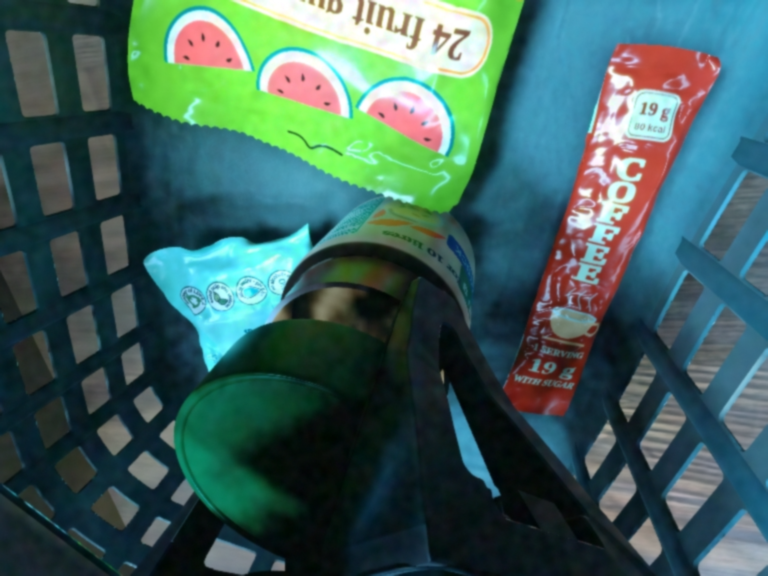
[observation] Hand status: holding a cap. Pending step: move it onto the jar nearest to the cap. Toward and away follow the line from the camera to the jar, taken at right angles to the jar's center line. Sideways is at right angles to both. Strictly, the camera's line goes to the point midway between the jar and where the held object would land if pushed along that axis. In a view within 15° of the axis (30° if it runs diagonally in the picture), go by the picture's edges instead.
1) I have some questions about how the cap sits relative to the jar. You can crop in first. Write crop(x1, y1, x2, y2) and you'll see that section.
crop(90, 136, 530, 576)
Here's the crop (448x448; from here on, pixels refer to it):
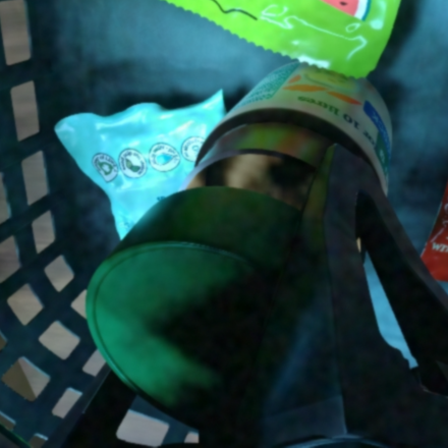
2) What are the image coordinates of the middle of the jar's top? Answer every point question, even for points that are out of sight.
[266, 237]
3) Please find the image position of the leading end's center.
[243, 292]
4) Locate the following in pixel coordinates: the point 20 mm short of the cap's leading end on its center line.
[213, 354]
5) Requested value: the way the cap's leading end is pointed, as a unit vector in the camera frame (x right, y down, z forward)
[0.24, -0.46, 0.86]
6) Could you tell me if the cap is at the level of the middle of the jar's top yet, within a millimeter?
No
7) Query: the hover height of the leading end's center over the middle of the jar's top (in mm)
17.5 mm
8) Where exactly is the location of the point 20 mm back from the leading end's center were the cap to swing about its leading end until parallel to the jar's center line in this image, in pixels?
[214, 353]
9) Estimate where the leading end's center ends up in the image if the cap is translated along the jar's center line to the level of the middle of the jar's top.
[262, 251]
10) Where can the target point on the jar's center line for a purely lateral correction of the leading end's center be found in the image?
[247, 278]
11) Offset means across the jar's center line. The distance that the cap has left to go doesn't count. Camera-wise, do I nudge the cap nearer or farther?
nearer
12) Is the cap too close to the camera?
No.
